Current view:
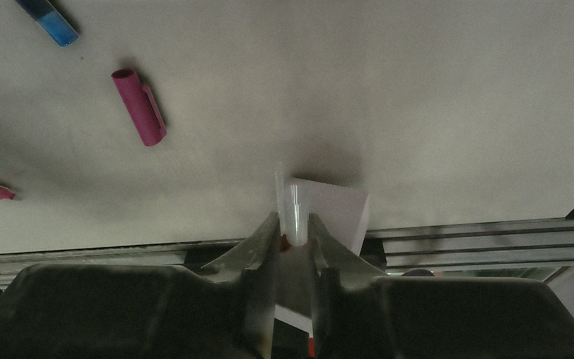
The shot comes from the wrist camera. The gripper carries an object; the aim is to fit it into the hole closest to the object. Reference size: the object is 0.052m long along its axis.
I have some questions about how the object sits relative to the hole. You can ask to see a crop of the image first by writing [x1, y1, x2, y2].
[240, 170, 350, 280]
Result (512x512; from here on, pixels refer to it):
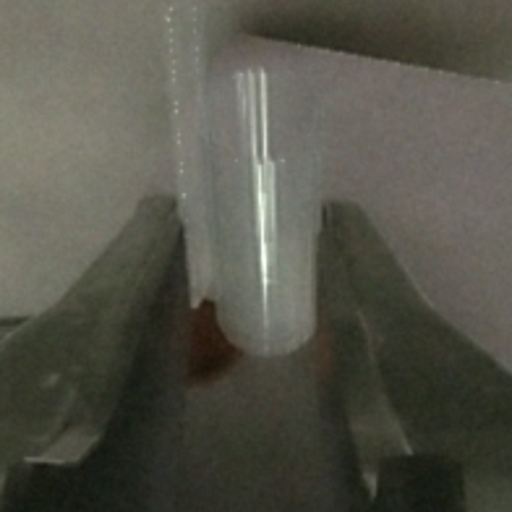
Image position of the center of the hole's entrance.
(179, 328)
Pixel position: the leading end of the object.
(255, 306)
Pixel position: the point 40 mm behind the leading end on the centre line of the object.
(245, 80)
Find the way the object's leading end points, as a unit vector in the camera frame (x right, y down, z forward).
[0.04, 0.68, 0.73]
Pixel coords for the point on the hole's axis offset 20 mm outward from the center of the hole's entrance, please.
(139, 240)
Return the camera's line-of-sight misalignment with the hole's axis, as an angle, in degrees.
33°
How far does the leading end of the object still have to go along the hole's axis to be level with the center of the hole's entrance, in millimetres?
9.2 mm
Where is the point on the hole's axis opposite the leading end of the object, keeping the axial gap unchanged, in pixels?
(162, 290)
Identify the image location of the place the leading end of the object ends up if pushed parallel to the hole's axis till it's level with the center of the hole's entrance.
(269, 345)
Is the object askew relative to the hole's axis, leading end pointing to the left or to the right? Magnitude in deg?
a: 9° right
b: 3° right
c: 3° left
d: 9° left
d
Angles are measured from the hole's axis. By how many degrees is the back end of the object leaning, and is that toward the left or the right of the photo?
9°, toward the right.
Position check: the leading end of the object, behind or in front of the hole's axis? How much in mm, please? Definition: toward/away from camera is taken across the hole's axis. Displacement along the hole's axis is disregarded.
in front, 7.3 mm
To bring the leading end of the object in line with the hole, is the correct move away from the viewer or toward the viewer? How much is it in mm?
away, 7.3 mm
